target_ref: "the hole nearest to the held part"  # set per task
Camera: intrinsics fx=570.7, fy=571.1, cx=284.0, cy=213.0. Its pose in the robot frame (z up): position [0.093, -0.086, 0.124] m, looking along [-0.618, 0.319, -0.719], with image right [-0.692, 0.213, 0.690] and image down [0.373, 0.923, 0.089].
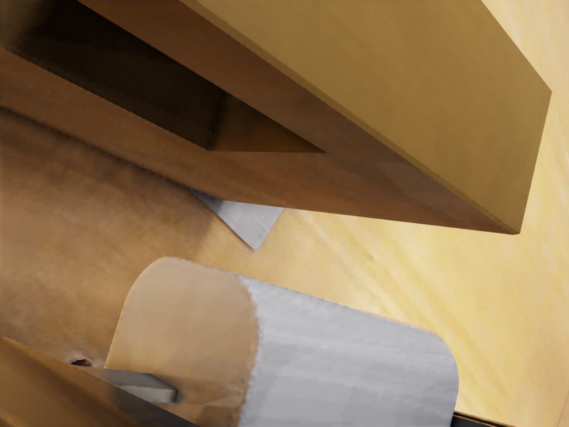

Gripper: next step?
Move the held part 29 mm to the left and 6 mm toward the viewer. Then slide it straight in.
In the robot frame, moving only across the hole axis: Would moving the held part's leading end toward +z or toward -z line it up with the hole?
-z
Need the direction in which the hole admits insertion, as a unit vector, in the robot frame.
[-0.64, -0.77, 0.00]
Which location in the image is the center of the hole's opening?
x=150, y=91
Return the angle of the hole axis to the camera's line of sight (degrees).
74
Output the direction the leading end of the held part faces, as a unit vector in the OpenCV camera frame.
[0.27, -0.95, 0.13]
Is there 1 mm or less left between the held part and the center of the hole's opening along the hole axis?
no
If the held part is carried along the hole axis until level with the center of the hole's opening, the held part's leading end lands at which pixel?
x=350, y=167
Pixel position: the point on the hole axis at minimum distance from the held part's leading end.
x=102, y=232
